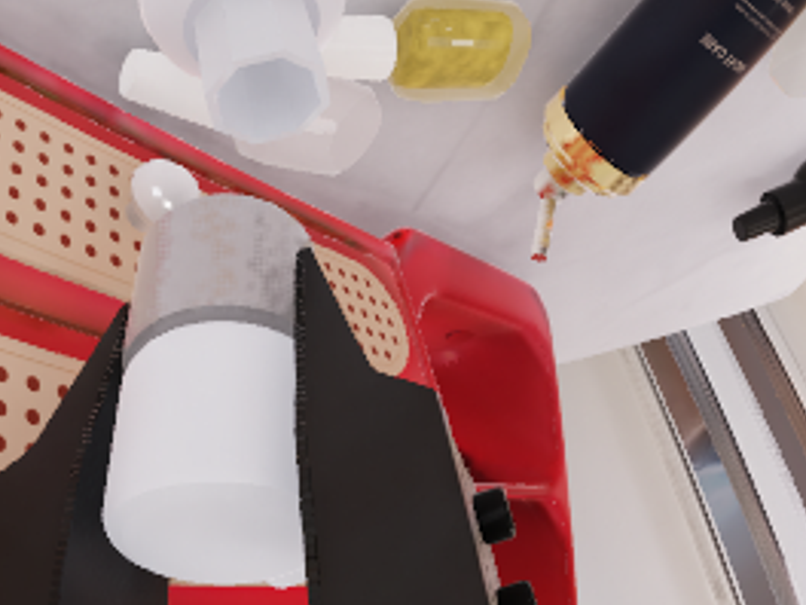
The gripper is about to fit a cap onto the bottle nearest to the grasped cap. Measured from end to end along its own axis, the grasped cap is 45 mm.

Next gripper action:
Swing the cap's rear end 5° right and 17° away from the camera, pivoting on its leading end. Move the cap 10.3 mm right and 8.2 mm towards the camera. Then slide it straight on.
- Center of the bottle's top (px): (268, 100)
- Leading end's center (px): (227, 261)
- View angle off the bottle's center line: 45°
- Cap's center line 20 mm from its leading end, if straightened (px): (246, 387)
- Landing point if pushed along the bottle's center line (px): (211, 146)
